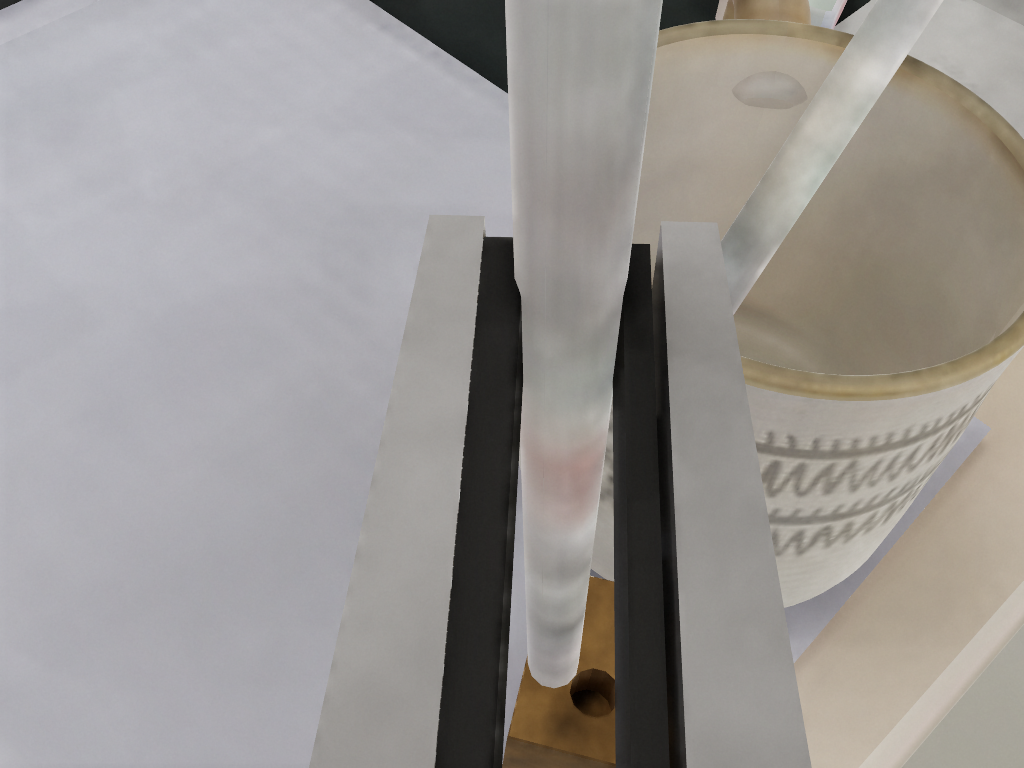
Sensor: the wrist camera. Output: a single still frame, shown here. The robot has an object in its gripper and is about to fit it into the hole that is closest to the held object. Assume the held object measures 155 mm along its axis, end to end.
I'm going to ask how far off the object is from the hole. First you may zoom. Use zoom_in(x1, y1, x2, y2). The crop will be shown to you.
zoom_in(430, 510, 680, 760)
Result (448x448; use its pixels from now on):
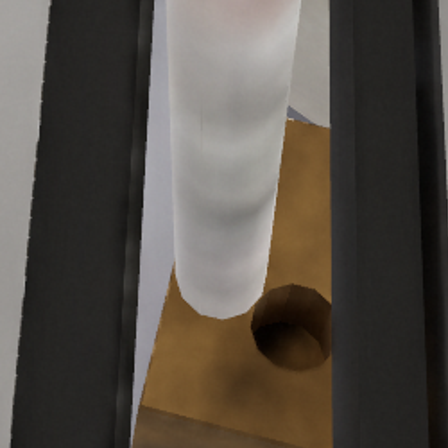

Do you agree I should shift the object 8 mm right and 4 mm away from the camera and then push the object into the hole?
Not yet. Swing the object's back end 2° right and 9° away from the camera, pivoting on its leading end. Then make that move, and push it straight in.

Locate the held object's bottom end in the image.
(220, 277)

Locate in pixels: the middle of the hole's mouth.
(295, 327)

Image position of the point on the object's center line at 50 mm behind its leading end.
(229, 83)

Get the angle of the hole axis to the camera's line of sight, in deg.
22°

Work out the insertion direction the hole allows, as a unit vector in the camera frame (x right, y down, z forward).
[-0.06, 0.59, 0.80]

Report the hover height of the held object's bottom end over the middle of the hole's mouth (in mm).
16 mm

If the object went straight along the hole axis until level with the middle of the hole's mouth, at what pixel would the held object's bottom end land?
(204, 344)

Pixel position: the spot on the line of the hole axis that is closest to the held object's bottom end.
(318, 260)
